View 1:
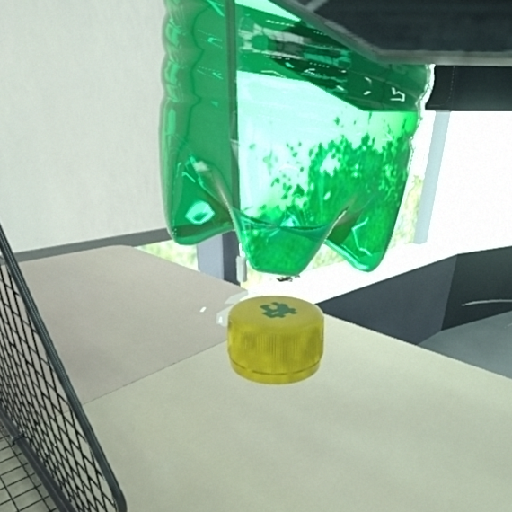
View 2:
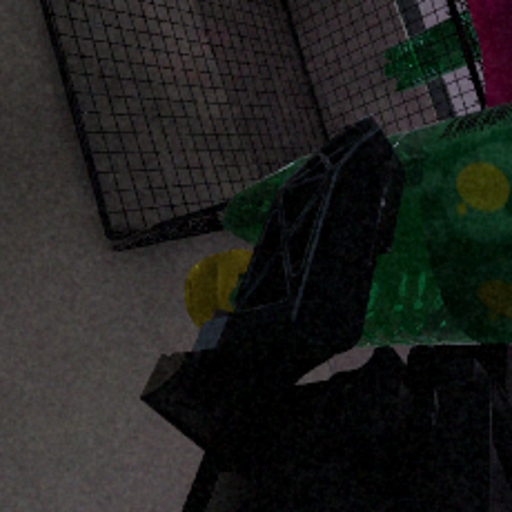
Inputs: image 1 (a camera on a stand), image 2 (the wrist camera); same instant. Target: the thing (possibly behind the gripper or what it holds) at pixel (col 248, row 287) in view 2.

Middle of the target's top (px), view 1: (276, 309)
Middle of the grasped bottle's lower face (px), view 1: (277, 250)
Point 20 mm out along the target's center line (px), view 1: (278, 244)
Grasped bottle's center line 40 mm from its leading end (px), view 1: (300, 70)
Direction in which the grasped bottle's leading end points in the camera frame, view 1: [-0.16, 0.90, 0.40]
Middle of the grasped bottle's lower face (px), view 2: (274, 258)
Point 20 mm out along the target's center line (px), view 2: (291, 275)
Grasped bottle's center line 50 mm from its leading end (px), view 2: (410, 238)
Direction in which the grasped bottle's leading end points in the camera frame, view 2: [-0.80, 0.16, 0.58]
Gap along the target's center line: 21.0 mm
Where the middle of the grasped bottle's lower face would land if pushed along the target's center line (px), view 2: (229, 272)
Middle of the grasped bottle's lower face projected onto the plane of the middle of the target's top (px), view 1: (275, 323)

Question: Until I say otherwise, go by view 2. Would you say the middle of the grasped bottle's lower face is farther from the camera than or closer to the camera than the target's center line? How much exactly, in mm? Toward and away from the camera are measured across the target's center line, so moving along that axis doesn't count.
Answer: Closer, 7.2 mm

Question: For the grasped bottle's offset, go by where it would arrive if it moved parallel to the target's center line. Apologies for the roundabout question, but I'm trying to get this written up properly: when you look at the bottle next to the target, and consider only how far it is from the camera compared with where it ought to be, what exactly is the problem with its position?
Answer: It's too close to the camera

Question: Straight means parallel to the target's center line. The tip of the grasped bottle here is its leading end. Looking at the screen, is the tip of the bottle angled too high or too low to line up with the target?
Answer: Too high

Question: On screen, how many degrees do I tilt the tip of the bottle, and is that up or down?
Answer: 7°, down

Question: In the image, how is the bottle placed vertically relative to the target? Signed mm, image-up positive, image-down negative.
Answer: +6.9 mm

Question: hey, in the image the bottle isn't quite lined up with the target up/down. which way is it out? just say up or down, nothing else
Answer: up

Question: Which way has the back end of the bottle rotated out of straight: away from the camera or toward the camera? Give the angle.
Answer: Toward the camera, 2°

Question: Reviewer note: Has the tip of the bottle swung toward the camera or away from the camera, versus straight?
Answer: The tip has swung 2° away from the camera.

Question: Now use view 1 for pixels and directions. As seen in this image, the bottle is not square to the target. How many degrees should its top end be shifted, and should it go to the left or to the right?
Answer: 6 degrees, to the left

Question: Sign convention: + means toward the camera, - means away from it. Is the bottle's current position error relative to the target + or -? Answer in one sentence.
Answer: The error is +.

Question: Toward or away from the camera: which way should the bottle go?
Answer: Away from the camera
